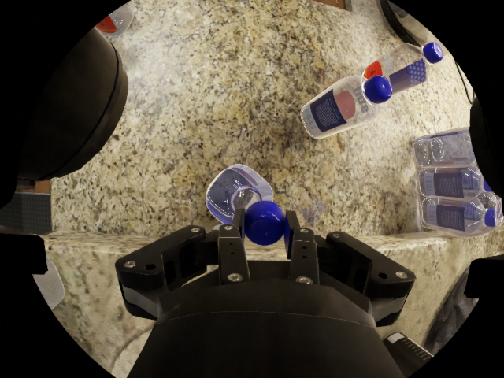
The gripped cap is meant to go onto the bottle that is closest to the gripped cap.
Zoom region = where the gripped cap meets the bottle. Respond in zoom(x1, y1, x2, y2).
zoom(220, 160, 320, 260)
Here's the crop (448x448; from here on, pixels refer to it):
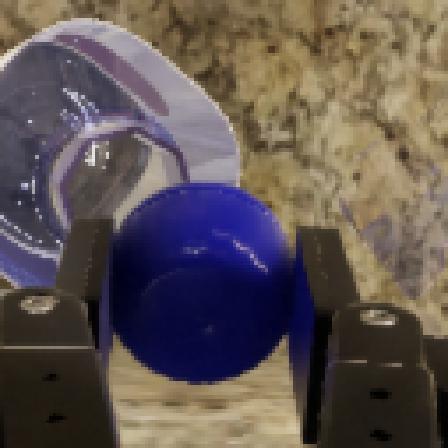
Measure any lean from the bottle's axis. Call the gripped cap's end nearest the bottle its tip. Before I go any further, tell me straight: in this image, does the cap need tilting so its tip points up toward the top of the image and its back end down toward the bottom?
No
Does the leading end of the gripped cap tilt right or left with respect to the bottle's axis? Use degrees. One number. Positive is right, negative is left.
11.3
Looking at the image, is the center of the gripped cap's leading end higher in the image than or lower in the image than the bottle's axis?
lower
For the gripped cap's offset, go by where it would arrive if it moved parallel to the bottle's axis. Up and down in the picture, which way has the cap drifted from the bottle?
Down
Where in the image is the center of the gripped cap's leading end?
[200, 255]
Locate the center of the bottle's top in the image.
[127, 194]
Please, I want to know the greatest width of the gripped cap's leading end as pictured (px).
176 px
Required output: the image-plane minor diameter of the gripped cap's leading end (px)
149 px
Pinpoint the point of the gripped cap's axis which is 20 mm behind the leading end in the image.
[201, 321]
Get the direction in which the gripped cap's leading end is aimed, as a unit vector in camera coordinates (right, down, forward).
[0.04, -0.43, 0.90]
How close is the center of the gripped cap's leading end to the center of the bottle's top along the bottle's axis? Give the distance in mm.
Hard to tell from nearly end-on: about 3 to 26 mm. A look from the side would help.
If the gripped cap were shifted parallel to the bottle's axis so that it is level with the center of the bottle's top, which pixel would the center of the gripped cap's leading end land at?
[176, 240]
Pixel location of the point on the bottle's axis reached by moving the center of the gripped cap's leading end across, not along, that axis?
[146, 205]
